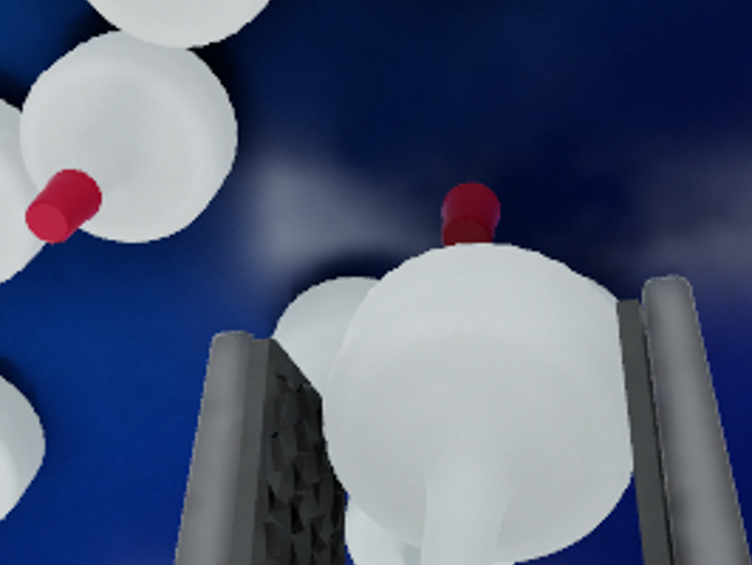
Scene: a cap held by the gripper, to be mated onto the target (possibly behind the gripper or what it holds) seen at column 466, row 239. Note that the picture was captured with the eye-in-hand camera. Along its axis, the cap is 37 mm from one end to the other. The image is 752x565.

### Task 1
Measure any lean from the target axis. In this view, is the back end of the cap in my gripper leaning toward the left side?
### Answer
Yes
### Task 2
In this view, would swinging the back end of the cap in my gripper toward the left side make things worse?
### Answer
Yes
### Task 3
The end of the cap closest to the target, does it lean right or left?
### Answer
It leans right.
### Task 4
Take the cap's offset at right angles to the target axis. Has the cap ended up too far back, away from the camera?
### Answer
Yes
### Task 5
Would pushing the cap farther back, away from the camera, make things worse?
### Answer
Yes
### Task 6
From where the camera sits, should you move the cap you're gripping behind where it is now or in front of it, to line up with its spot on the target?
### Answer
In front
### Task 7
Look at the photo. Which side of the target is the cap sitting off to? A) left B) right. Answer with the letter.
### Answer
B
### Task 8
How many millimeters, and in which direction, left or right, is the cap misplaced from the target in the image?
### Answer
4.5 mm, right
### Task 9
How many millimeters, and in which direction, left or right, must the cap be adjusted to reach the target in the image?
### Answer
4.5 mm, left
